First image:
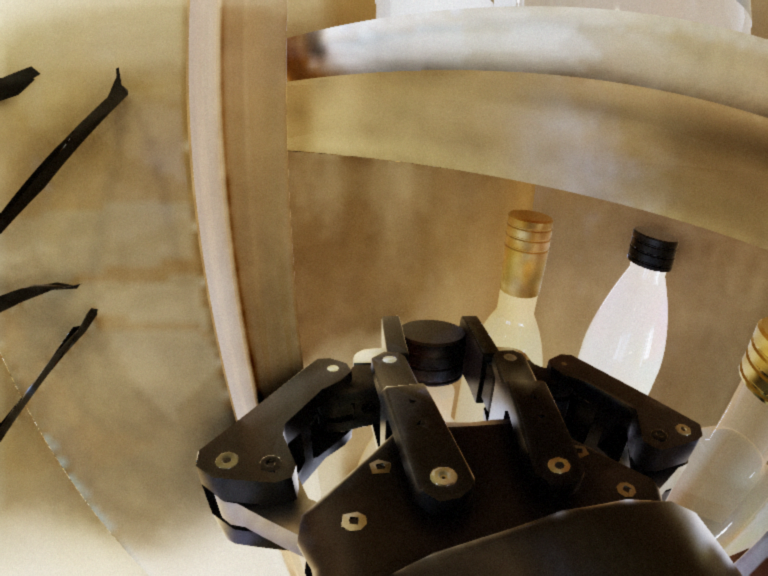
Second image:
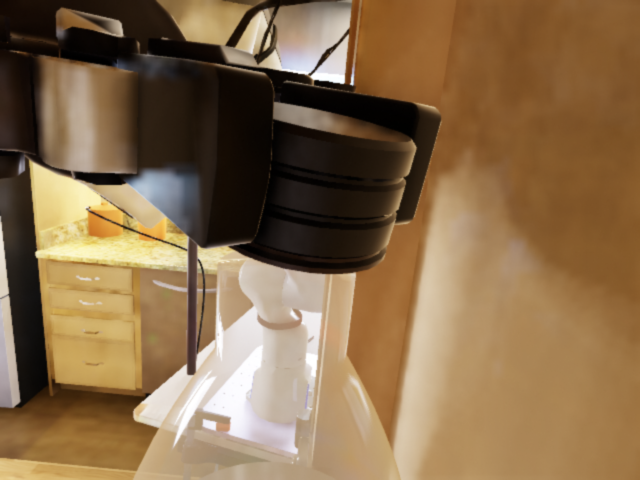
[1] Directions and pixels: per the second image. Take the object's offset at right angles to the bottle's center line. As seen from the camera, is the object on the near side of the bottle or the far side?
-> near
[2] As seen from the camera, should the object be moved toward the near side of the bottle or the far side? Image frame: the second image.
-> far
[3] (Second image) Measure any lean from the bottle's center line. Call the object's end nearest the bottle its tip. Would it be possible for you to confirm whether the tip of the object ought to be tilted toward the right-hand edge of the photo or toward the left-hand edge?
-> It ought to be tilted toward the right-hand edge.
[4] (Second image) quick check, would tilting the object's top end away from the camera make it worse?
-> no
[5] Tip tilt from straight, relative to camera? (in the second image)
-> 8° away from the camera.
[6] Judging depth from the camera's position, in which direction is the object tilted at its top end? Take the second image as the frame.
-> Toward the camera's position
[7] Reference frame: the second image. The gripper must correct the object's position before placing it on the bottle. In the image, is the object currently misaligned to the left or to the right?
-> To the right
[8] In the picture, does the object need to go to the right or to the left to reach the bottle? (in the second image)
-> It needs to go to the left.
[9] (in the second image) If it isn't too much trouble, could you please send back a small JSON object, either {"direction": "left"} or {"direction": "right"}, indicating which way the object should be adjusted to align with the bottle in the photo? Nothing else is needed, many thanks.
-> {"direction": "left"}
